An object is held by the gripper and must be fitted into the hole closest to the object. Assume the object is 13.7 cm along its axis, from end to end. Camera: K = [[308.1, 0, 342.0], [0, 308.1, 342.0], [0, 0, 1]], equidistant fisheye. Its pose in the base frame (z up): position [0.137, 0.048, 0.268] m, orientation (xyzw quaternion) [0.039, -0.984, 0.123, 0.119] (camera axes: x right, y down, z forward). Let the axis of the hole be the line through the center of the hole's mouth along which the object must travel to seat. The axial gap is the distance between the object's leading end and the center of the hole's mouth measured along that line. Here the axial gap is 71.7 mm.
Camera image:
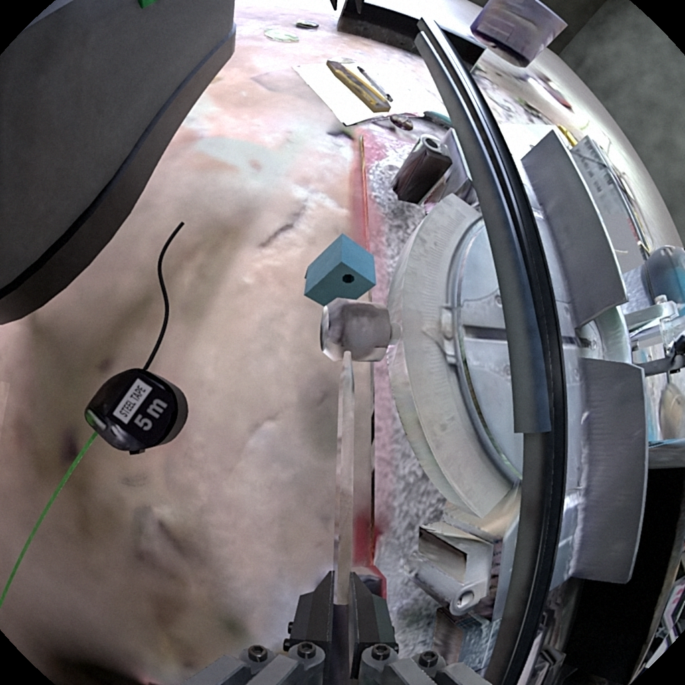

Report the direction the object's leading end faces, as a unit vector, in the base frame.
[-0.06, -0.95, -0.31]
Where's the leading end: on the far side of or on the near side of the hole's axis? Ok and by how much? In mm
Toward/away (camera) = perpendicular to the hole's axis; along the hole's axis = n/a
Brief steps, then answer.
Leading end at (347, 352), hole at (348, 278)
Gap along the axis ≈ 71.7 mm
Pushed straight in, it lands at (348, 272)
Its miss has a component of 6.5 px to the near side
Scale that way ≈ 0.99 px/mm
Offset = 6.5 / 0.99 = 6.6 mm
Answer: near side, 6.6 mm
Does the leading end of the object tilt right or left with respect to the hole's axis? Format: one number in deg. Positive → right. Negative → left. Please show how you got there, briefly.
Leading end at (347, 352)
50 mm back along its center line: (345, 435)
If it were straight, that would be at (346, 433)
The difference has a component of 0.8 px left
At about 1.95 px/mm, that's 0.8 / 1.95 = 0.4 mm
Its rear end leans asin(0.4 / 50) = 0° that way
Answer: 0
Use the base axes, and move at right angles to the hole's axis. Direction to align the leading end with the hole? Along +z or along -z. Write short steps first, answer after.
Move right ≈ 0.0 mm, along [-0.97, -0.03, 0.26]
Move to the far side ≈ 6.5 mm, along [-0.25, 0.37, -0.90]
z: 0.0 × 0.26 + 6.5 × -0.9 = -5.9 mm
Answer: -z
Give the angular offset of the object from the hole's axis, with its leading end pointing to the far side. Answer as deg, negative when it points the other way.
-3
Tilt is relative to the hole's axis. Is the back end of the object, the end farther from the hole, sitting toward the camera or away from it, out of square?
Away from it
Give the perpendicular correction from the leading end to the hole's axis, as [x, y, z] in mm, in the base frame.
[-1.7, 2.4, -5.8]
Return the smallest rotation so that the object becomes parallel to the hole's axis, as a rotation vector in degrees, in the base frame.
[3, 0, 0]
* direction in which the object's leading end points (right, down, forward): [0.02, -0.84, 0.54]
